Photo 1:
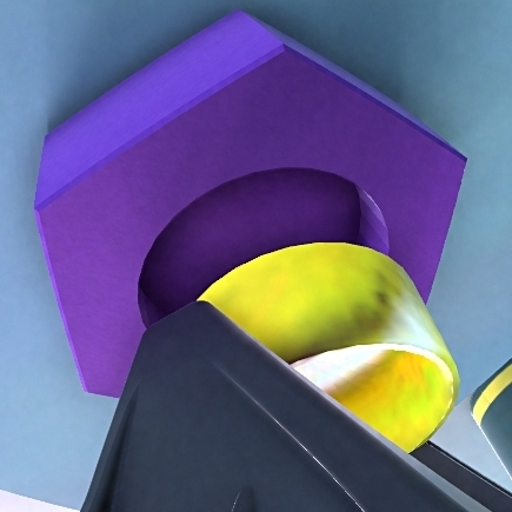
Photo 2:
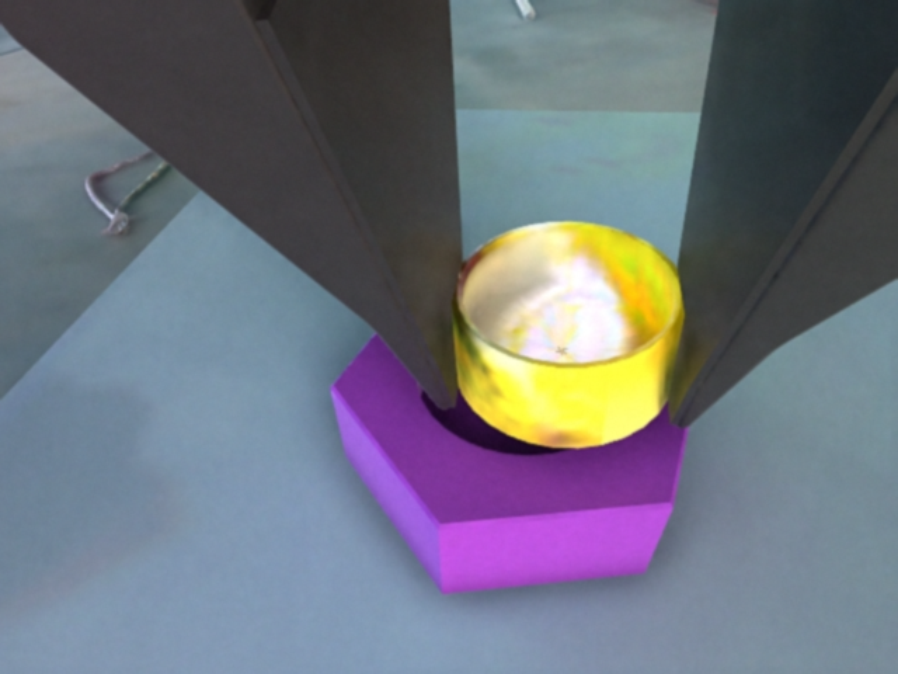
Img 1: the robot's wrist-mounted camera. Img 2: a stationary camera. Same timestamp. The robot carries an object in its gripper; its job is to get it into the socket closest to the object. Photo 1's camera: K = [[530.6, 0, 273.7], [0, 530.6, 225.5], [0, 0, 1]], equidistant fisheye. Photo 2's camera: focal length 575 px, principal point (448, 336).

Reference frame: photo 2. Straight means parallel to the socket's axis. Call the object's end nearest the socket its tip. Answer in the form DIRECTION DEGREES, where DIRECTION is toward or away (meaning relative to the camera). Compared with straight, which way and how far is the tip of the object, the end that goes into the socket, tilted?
away 4

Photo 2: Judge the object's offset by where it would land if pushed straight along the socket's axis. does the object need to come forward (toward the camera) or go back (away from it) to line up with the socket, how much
back, 2 mm

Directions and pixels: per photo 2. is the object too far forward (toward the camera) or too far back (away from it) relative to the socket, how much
too far forward, 2 mm

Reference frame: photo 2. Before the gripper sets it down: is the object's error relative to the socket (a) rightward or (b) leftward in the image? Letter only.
a

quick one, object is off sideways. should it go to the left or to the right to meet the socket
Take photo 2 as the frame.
to the left

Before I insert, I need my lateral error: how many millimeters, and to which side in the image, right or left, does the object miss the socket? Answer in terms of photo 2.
7 mm, right

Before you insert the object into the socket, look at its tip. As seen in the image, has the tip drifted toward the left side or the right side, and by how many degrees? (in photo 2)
The right side, 4 degrees

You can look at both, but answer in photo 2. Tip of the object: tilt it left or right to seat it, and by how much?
Left by 4°
